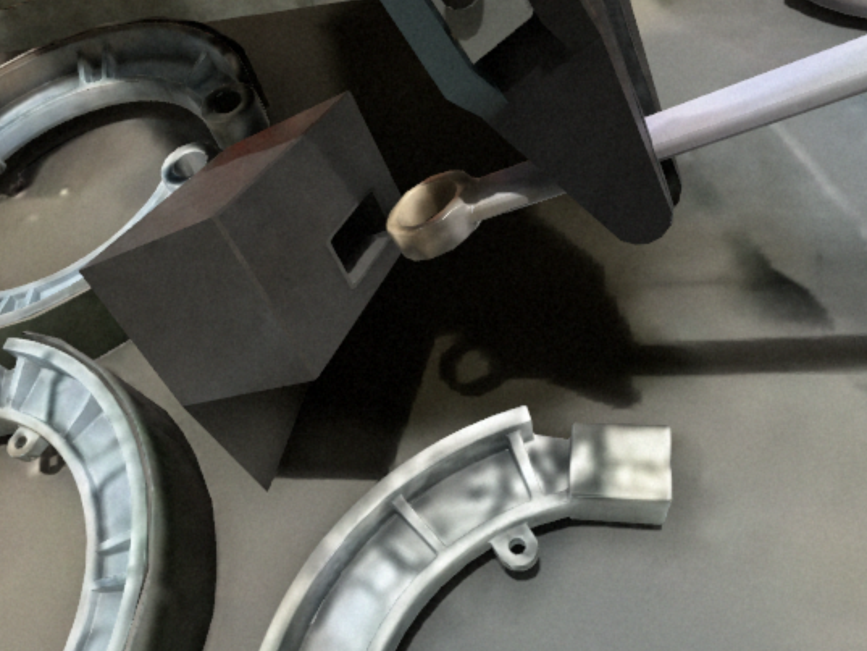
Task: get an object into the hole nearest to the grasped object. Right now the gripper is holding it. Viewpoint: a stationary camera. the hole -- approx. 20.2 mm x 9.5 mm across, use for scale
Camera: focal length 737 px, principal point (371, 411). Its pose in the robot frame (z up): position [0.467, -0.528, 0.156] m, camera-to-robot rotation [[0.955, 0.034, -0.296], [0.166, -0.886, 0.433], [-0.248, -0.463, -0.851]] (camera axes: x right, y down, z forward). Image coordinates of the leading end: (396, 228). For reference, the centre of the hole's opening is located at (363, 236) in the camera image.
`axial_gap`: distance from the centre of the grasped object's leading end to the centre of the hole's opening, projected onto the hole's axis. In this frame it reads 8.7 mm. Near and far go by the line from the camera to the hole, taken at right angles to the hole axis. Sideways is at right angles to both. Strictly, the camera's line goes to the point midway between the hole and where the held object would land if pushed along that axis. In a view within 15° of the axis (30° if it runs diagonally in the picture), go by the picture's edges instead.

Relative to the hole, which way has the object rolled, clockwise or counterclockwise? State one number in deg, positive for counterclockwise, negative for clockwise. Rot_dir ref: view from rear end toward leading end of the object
11
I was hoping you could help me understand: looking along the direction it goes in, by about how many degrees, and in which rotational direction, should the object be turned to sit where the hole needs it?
11° clockwise
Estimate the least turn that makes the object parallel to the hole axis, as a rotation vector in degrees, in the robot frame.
[0, 1, 0]
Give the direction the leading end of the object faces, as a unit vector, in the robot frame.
[-0.93, -0.01, -0.36]
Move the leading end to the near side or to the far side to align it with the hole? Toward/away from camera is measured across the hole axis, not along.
Far side
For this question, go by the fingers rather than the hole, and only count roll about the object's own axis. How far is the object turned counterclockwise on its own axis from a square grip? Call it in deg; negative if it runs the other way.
17
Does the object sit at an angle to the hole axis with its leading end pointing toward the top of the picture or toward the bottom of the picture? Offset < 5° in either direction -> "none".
none
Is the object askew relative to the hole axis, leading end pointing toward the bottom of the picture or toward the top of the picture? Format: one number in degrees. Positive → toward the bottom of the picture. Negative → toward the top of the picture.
1
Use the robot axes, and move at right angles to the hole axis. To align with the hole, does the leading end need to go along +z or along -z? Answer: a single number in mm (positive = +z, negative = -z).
-1
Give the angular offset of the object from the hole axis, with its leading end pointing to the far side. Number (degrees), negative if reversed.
1
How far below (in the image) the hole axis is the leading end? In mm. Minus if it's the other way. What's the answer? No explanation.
1
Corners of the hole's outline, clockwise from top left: (371, 189), (392, 231), (354, 285), (329, 240)
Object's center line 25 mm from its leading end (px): (524, 183)
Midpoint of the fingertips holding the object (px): (665, 230)
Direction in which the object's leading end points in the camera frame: [-0.80, 0.14, 0.58]
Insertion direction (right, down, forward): [-0.81, 0.13, 0.57]
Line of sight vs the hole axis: 58°
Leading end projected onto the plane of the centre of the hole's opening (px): (357, 241)
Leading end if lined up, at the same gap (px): (401, 223)
